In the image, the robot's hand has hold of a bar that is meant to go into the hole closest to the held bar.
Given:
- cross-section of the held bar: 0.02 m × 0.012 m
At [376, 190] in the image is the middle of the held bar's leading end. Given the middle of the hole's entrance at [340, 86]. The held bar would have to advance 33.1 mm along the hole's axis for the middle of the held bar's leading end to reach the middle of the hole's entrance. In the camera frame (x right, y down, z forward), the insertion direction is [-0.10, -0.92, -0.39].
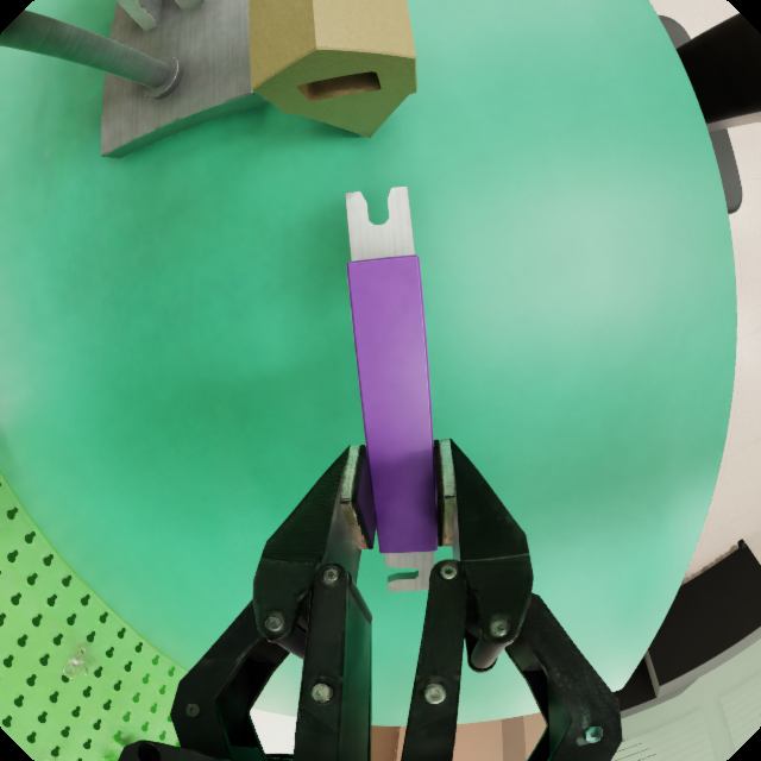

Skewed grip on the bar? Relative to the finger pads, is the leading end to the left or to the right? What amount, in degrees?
0°

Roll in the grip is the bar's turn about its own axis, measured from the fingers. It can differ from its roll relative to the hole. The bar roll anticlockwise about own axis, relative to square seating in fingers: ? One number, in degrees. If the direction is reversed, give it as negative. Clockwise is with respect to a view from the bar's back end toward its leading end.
-3

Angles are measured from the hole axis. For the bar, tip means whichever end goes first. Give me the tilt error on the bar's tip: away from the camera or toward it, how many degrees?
Away from the camera, 11°

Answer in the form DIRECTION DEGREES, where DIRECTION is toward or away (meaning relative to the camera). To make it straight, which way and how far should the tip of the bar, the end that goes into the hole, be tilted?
toward 11

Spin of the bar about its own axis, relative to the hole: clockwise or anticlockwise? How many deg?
clockwise, 3°

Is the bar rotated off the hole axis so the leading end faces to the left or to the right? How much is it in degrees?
0°

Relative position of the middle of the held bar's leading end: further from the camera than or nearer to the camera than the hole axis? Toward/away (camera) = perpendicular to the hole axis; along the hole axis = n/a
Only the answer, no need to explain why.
further

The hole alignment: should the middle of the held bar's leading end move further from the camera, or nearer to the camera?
nearer

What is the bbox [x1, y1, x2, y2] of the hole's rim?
[295, 71, 381, 101]

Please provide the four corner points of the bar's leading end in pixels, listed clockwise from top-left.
[344, 192], [407, 185], [407, 189], [346, 196]

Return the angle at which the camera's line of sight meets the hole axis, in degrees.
65°

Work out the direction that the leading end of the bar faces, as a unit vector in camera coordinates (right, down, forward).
[-0.10, -0.97, -0.20]

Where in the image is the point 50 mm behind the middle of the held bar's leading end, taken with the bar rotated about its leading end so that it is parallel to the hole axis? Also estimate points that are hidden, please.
[392, 352]

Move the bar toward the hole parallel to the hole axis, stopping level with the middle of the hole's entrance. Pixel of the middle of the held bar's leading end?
[365, 90]

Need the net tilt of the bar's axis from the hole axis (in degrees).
11°

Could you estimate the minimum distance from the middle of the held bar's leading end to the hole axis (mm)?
8.4 mm
